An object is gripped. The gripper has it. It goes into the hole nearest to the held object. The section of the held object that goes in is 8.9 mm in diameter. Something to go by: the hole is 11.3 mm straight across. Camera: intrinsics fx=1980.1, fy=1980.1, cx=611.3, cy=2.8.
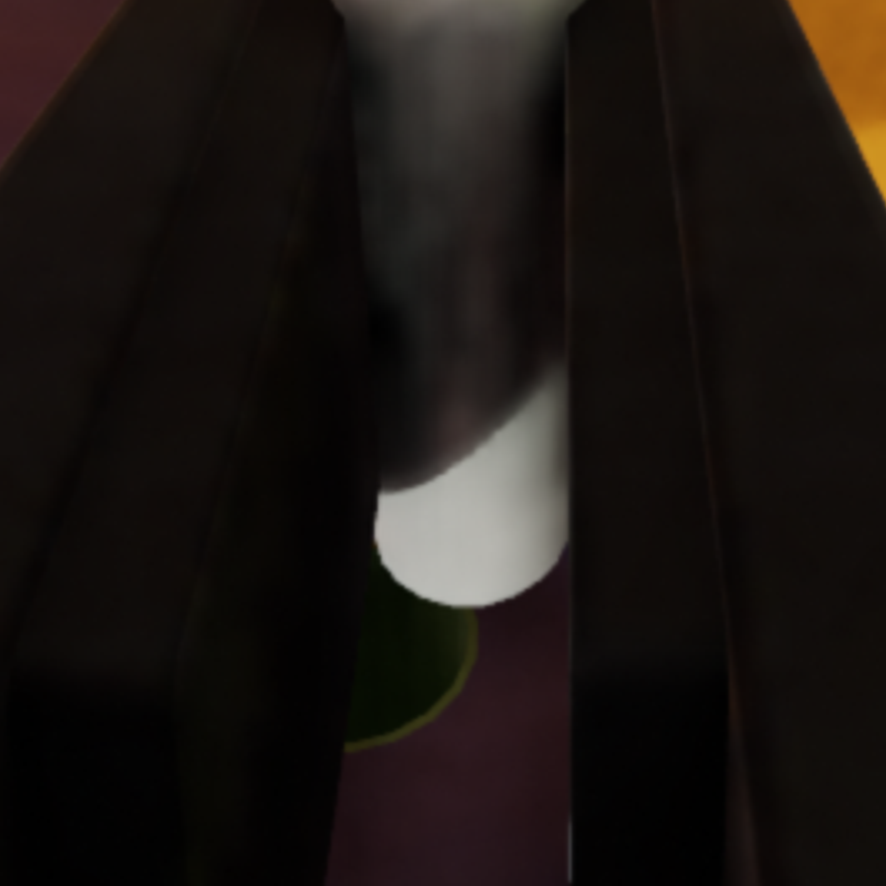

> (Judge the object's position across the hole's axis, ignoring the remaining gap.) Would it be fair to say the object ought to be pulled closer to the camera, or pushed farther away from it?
pushed
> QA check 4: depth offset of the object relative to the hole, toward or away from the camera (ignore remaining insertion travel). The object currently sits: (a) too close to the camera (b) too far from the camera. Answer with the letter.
a
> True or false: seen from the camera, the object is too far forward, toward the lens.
True
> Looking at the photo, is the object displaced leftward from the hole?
No
